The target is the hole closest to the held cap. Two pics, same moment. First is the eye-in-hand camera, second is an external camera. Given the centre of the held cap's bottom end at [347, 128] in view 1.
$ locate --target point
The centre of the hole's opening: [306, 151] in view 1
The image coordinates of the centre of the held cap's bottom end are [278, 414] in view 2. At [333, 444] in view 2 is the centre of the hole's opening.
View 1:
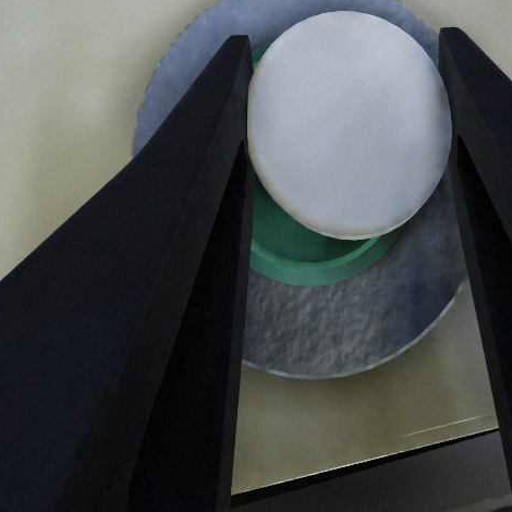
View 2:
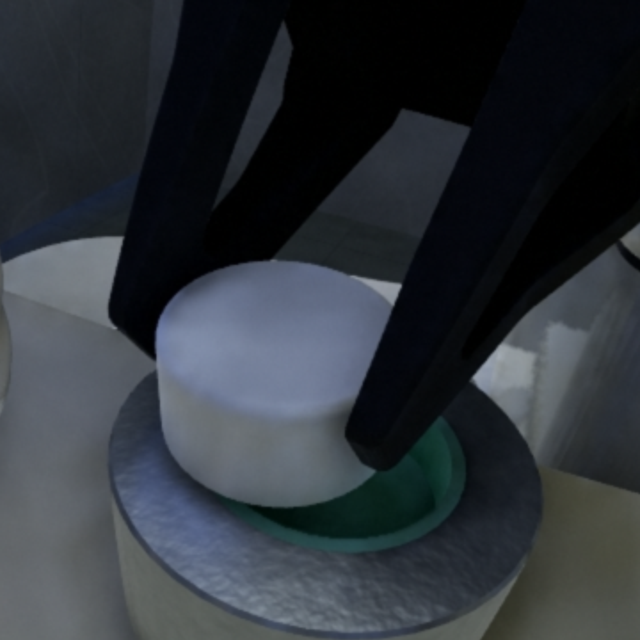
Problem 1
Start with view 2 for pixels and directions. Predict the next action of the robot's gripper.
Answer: Tilt the held cap's tail end 2 deg to the right and 6 deg away from the viewer, pivoting on its leading end. Move the held cap 8 mm to the right. Then guide it straight in.
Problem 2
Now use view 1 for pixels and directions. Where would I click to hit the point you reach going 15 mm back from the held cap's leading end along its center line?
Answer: [346, 112]
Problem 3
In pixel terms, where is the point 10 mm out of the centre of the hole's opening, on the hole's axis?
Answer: [302, 151]
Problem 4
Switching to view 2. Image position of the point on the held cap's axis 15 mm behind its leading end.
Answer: [284, 323]
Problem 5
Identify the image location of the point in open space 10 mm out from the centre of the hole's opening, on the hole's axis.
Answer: [344, 385]
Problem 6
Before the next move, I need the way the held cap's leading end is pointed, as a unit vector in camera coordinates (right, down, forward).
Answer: [-0.09, 0.79, 0.61]
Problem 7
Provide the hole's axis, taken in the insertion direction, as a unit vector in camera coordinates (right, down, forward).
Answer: [-0.14, 0.84, 0.53]
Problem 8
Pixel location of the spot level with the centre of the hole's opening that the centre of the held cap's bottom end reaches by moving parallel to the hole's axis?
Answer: [276, 434]
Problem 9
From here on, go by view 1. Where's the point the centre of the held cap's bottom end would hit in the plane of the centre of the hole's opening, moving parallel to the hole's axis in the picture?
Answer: [347, 129]
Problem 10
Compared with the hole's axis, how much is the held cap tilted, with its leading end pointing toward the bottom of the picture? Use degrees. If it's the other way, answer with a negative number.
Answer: 6
